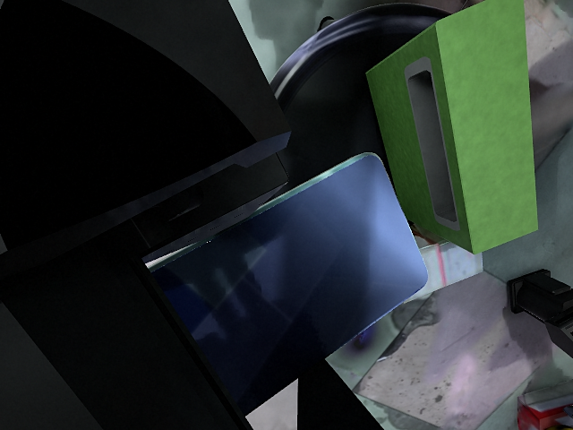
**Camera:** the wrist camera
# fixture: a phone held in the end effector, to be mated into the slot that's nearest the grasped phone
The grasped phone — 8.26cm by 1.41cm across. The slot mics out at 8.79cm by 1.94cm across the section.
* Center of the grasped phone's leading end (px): [398, 216]
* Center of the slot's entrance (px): [432, 153]
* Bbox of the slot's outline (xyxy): [406, 67, 457, 223]
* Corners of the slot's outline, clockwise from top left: [406, 78], [429, 67], [457, 223], [435, 214]
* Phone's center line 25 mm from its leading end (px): [363, 238]
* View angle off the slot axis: 57.6°
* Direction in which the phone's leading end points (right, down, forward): [0.86, -0.48, 0.20]
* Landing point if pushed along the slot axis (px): [458, 192]
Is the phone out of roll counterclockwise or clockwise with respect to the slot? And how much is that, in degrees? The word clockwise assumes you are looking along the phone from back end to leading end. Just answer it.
7.9° counterclockwise
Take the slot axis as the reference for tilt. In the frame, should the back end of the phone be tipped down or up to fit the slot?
up
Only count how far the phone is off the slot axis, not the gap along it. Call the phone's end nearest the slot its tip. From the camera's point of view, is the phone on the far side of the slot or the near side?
The near side
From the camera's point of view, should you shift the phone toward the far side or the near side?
The far side
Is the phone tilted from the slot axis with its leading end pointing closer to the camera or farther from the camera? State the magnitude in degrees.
12.5° farther
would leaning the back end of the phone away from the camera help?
yes
